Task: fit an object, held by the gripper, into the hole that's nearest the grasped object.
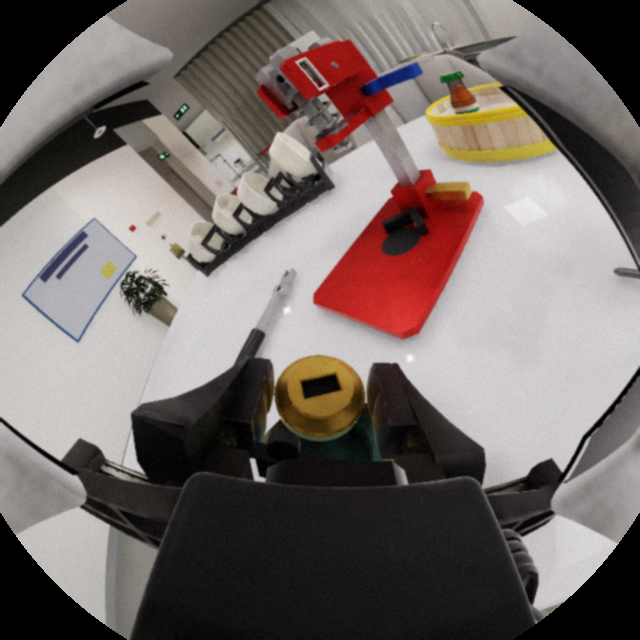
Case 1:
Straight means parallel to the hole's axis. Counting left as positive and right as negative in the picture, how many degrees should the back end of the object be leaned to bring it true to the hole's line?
4.9°

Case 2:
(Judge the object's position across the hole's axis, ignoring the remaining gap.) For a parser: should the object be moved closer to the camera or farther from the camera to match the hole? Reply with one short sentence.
It should be moved closer to the camera.

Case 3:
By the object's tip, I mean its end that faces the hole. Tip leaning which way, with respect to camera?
Away from the camera.
